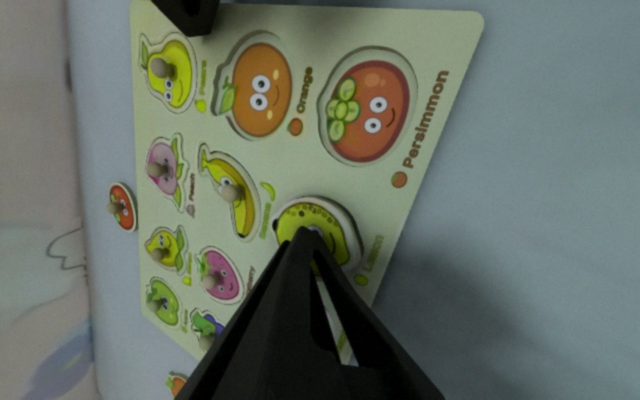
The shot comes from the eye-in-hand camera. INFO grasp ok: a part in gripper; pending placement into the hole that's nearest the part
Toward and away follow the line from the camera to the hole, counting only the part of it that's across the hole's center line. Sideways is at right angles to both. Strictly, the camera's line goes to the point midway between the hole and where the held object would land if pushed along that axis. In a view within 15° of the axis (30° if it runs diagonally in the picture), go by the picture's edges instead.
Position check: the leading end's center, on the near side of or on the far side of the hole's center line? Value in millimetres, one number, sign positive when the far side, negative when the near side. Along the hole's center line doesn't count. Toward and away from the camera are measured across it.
0.1
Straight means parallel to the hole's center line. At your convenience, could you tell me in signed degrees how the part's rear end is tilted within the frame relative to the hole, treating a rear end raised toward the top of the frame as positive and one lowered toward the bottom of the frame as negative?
+3.5°
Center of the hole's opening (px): [316, 235]
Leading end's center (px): [313, 238]
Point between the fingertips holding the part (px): [301, 238]
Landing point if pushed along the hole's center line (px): [316, 235]
